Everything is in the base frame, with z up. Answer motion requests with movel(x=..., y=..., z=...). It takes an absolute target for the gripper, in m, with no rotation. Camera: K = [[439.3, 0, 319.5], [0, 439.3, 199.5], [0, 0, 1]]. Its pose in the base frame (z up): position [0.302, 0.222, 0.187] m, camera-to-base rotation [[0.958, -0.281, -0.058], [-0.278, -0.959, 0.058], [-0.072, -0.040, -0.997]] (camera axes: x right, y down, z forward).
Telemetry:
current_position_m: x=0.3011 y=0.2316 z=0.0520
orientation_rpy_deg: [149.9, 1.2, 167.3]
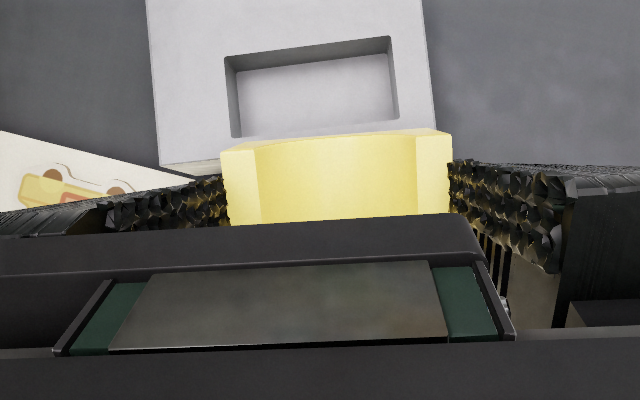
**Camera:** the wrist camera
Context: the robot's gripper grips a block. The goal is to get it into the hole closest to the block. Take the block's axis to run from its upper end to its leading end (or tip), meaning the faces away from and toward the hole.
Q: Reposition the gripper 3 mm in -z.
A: movel(x=0.3011, y=0.2316, z=0.0490)
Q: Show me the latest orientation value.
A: [149.9, 1.2, 167.3]
